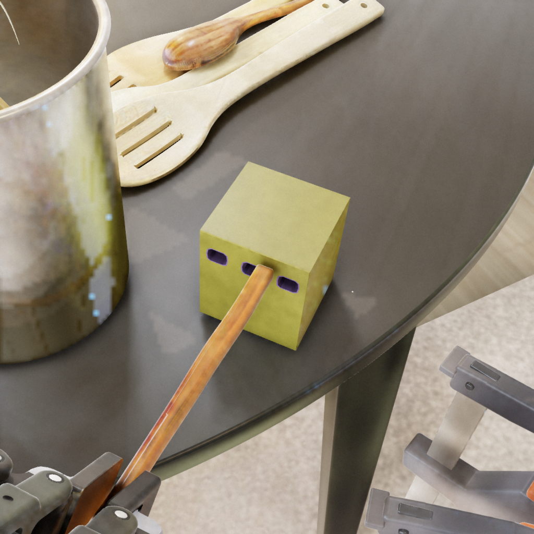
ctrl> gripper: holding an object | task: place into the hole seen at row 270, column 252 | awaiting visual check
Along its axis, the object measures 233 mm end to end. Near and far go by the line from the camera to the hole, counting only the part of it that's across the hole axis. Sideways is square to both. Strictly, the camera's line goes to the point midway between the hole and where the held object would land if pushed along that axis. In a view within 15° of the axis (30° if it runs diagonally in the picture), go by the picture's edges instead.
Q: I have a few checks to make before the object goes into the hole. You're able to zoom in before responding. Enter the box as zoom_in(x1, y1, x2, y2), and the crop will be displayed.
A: zoom_in(190, 230, 290, 330)
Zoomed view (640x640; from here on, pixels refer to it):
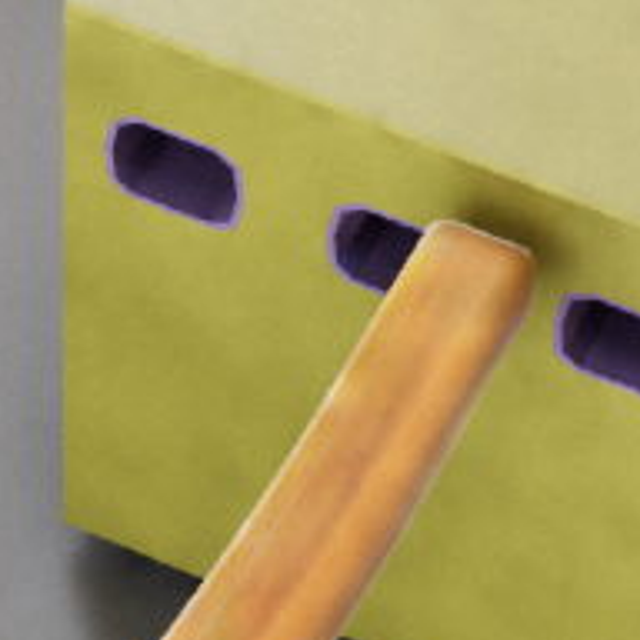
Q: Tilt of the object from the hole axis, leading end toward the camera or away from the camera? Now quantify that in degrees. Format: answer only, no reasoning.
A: 6 degrees away
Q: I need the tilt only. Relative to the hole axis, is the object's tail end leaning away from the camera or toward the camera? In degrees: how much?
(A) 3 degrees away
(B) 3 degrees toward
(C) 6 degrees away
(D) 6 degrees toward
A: D
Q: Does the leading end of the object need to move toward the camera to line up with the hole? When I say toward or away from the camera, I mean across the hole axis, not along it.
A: no
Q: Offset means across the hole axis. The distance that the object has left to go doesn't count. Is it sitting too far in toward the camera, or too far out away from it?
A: Too far in toward the camera
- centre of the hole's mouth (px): [398, 260]
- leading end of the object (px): [485, 257]
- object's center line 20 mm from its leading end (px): [381, 426]
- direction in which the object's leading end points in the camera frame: [0.38, -0.62, 0.69]
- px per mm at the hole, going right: 12.8
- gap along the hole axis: 2.5 mm
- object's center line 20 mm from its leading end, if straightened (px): [375, 442]
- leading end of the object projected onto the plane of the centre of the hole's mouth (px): [499, 234]
